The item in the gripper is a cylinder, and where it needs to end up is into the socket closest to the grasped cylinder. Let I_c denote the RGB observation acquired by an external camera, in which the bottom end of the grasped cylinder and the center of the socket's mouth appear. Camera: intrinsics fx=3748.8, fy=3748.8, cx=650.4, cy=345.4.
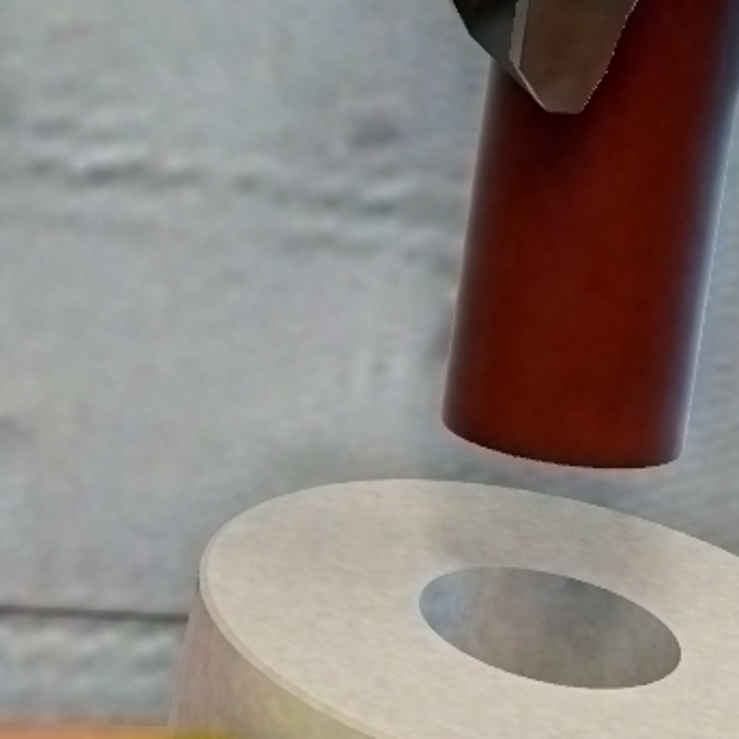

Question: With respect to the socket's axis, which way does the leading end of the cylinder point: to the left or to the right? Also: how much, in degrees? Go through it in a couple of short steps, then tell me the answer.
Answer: Leading end at (561, 436)
30 mm back along its center line: (600, 168)
If it were straight, that would be at (621, 180)
The difference has a component of 23.8 px to the left
At about 9.35 px/mm, that's 23.8 / 9.35 = 2.5 mm
Its top leans asin(2.5 / 30) = 5° that way, so its leading end points to the right
=> 5 degrees right
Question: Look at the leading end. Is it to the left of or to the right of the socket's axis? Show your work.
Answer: Leading end at (561, 436), socket at (550, 626)
Gap along the axis ≈ 19.6 mm
Pushed straight in, it lands at (523, 597)
Its miss has a component of 32.7 px to the left
Scale that way ≈ 9.09 px/mm
Offset = 32.7 / 9.09 = 3.6 mm
=> left
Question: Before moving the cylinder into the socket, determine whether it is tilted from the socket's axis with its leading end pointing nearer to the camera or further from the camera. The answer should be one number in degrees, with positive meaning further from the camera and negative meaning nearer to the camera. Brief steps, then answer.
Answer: If it were straight, the cylinder would be seen about 69° from end-on
It's seen about 76° from end-on
Its top leans 76 - 69 = 7° further from the camera, so its leading end points nearer to the camera
=> -7
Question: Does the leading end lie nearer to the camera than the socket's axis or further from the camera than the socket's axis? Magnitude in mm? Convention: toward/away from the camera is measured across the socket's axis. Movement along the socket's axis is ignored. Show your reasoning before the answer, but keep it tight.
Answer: Leading end at (561, 436), socket at (550, 626)
Gap along the axis ≈ 19.6 mm
Pushed straight in, it lands at (523, 597)
Its miss has a component of 22.0 px further from the camera
Scale that way ≈ 3.63 px/mm
Offset = 22.0 / 3.63 = 6.1 mm
=> 6.1 mm further
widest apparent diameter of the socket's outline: 268 px
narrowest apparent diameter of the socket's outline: 107 px
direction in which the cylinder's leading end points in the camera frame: [-0.14, 0.97, 0.21]
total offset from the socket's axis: 7.1 mm
